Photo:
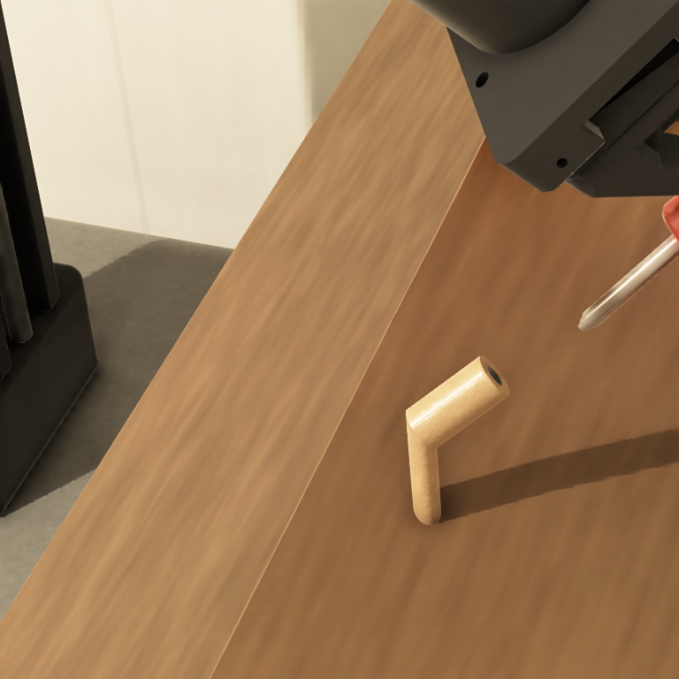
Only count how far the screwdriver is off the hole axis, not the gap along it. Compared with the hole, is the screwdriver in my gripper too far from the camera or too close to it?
It's too far from the camera.
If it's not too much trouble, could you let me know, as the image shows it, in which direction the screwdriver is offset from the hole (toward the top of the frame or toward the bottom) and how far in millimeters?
Toward the bottom of the frame, 3.0 mm
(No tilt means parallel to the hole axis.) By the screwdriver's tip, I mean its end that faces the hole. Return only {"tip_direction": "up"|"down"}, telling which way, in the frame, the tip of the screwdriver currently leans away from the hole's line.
{"tip_direction": "down"}
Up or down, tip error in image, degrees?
Down 3°
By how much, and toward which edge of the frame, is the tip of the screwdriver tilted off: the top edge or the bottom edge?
3° toward the bottom edge
